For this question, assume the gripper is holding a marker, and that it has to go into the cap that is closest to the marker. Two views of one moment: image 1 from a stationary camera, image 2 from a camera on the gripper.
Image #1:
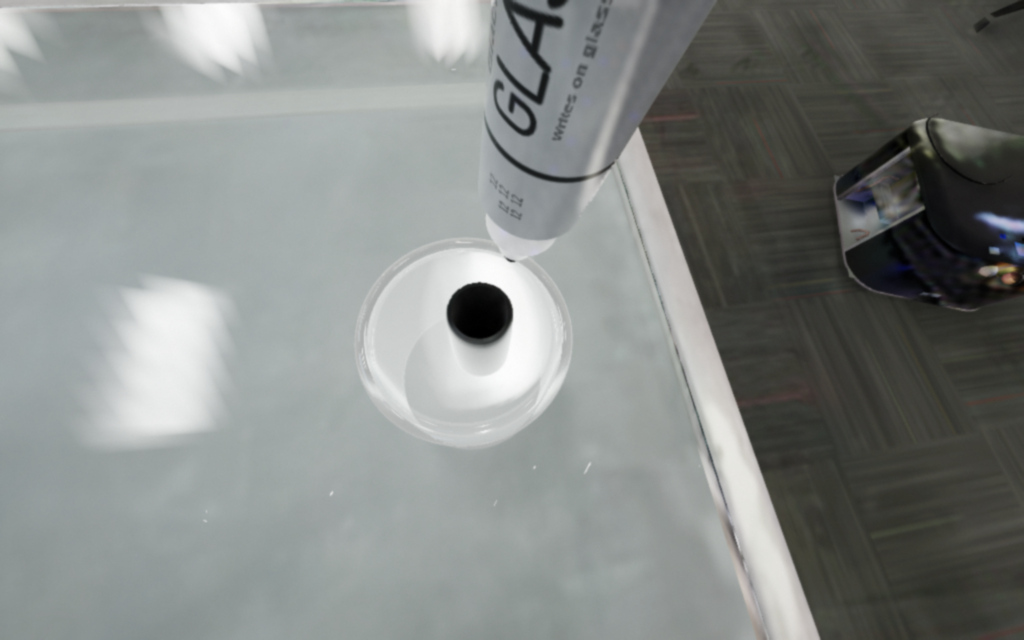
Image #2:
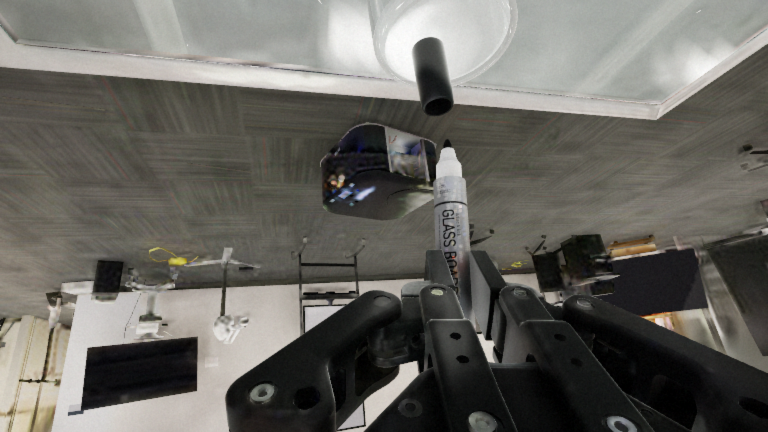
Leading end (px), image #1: (510, 258)
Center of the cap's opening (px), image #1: (479, 311)
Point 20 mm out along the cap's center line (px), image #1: (478, 273)
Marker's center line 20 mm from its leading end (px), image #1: (528, 206)
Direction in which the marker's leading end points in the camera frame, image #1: [-0.14, 0.24, 0.96]
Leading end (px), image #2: (447, 139)
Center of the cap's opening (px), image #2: (438, 107)
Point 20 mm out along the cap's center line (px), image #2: (444, 140)
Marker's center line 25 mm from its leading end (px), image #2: (449, 184)
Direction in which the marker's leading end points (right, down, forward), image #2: [0.01, -0.94, 0.34]
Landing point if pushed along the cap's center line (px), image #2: (442, 116)
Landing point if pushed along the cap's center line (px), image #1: (506, 287)
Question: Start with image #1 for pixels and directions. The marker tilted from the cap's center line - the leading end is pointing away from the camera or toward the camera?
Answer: Away
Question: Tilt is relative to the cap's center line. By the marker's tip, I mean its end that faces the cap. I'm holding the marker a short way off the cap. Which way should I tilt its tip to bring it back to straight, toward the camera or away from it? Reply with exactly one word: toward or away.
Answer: toward
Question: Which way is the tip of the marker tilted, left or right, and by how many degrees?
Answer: Left, 4 degrees
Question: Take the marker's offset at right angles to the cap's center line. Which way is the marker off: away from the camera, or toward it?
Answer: away
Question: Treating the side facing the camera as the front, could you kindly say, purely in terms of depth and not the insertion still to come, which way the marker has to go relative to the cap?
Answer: Toward the front
